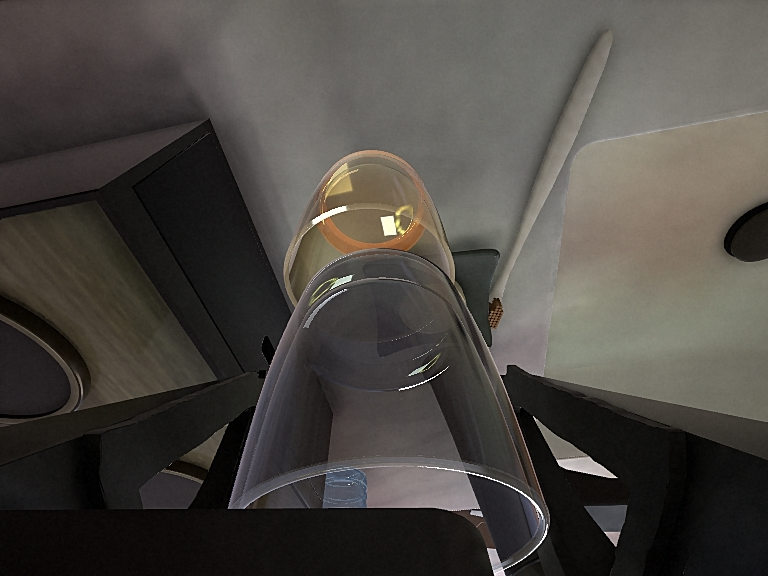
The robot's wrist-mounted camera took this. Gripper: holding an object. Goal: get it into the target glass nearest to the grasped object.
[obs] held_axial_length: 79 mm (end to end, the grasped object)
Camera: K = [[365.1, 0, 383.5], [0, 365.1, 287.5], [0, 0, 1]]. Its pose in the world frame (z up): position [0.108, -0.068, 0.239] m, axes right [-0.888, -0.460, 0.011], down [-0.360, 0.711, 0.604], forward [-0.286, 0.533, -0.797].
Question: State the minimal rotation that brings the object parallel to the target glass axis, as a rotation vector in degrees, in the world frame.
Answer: [-1, 0, 0]

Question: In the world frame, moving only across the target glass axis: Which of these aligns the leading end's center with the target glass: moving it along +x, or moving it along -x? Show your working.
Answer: Move right ≈ -4.6 mm, along [-0.90, -0.44, 0.00]
Move farther from the camera ≈ -4.3 mm, along [-0.44, 0.90, 0.00]
x: -4.6 × -0.9 + -4.3 × -0.44 = 6.0 mm
Answer: +x

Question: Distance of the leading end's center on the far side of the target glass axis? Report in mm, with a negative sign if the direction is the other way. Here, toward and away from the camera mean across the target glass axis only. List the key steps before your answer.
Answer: Leading end at (380, 314), target glass at (369, 283)
Gap along the axis ≈ 14.6 mm
Pushed straight in, it lands at (380, 291)
Its miss has a component of 8.0 px farther from the camera
Scale that way ≈ 1.88 px/mm
Offset = 8.0 / 1.88 = 4.3 mm
Answer: 4.3

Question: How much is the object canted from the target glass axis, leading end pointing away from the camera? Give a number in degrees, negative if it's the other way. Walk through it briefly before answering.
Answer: Leading end at (380, 314)
50 mm back along its center line: (384, 428)
If it were straight, that would be at (381, 429)
The difference has a component of 1.6 px closer to the camera
At about 1.97 px/mm, that's 1.6 / 1.97 = 0.8 mm
Its rear end leans asin(0.8 / 50) = 1° that way, so its leading end points farther from the camera
Answer: 1

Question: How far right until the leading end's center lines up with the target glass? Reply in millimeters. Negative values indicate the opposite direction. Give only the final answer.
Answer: -4.6

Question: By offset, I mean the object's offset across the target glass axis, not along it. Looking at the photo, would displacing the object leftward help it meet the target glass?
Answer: Yes
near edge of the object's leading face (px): (382, 245)
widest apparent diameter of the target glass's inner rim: 163 px
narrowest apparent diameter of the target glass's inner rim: 130 px
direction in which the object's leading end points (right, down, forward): [-0.03, -0.59, 0.81]
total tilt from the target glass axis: 1 deg
